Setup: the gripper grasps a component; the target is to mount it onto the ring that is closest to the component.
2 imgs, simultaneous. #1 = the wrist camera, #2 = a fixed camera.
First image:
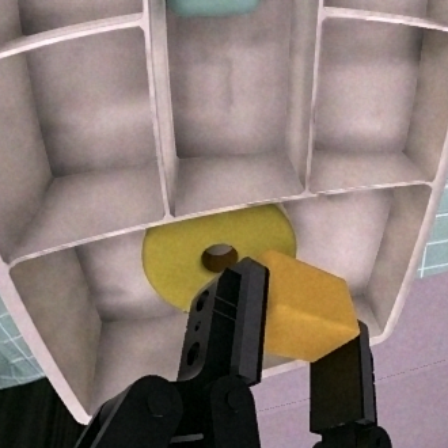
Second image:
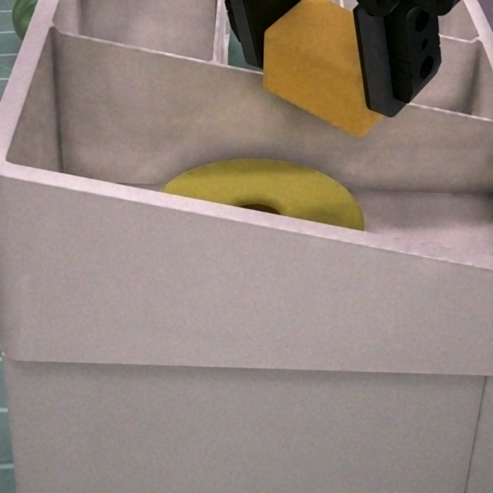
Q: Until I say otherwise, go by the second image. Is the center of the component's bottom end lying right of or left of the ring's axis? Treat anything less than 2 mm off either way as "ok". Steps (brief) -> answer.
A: Leading end at (332, 93), ring at (256, 210)
Gap along the axis ≈ 32.9 mm
Pushed straight on, it lands at (325, 187)
Its miss has a component of 67.6 px right
Scale that way ≈ 3.26 px/mm
Offset = 67.6 / 3.26 = 20.7 mm
Answer: Right
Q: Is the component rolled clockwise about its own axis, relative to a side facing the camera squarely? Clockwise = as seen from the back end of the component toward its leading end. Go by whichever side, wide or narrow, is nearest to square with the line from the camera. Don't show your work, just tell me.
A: Yes
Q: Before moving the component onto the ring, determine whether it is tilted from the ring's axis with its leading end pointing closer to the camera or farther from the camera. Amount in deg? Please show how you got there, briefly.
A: If it were straight, the component would be seen about 62° from end-on
It's seen about 48° from end-on
Its back end leans 62 - 48 = 14° closer to the camera, so its leading end points farther from the camera
Answer: 14° farther
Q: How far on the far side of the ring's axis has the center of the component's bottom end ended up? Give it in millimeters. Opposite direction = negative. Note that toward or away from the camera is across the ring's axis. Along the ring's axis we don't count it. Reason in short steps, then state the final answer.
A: The second image: leading end at (332, 93), ring at (256, 210)
The first image: leading end at (286, 281), ring at (220, 262)
Let g be the gap along the axis, d the offset away from the second image's camera, and s the offset to the right in the second image
s ≈ 20.7 mm
In the second image it looks 35.6 mm out along the axis: 0.84 g + 0.55 d - 0.02 s = 35.6
In the first image it looks 8.8 mm out along the axis: 0.61 g - 0.79 d + 0.04 s = 8.8
Solving: g = 32.9 mm, d = 15.3 mm
Answer: 15.3
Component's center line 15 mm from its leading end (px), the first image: (294, 320)
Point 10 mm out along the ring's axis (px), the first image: (221, 277)
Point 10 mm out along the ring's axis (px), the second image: (257, 182)
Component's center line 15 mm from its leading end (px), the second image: (336, 54)
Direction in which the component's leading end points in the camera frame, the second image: [-0.01, 0.66, 0.75]
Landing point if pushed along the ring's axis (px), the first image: (271, 228)
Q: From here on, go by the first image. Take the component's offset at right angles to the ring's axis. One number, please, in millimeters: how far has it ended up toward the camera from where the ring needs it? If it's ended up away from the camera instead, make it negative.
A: +11.9 mm
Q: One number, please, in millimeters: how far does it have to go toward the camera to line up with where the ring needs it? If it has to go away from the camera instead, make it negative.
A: -11.9 mm
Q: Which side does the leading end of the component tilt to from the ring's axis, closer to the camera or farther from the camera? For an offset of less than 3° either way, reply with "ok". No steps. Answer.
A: Closer
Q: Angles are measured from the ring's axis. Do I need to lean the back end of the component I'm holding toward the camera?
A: Yes.
